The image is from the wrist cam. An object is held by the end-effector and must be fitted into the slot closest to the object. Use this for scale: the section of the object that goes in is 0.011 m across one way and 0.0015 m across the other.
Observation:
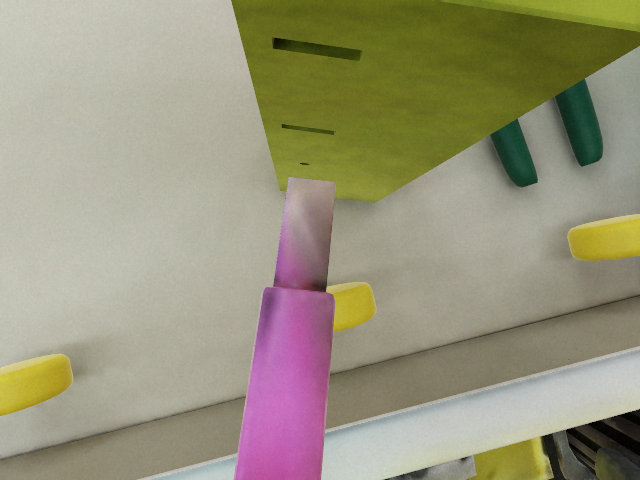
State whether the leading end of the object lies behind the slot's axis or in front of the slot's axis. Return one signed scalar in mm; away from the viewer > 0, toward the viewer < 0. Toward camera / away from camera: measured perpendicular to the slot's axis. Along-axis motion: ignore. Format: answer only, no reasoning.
-2.9

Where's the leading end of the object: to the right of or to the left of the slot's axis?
Right

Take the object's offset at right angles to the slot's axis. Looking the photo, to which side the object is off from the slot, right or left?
Right

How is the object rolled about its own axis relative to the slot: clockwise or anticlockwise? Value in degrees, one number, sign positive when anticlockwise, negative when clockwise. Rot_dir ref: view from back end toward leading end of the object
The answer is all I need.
2

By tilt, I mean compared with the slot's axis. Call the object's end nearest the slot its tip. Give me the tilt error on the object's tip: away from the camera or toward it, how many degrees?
Away from the camera, 21°

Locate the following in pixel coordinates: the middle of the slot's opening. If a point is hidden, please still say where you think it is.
(308, 129)

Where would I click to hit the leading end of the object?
(312, 180)

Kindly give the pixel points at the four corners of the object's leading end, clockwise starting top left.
(288, 176), (336, 181), (335, 184), (288, 179)

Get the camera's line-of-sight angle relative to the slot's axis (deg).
74°

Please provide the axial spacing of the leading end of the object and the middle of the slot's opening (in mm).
12.5 mm

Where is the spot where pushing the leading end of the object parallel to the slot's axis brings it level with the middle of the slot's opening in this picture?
(318, 127)

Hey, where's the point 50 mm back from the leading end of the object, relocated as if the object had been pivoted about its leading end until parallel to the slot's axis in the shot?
(286, 398)
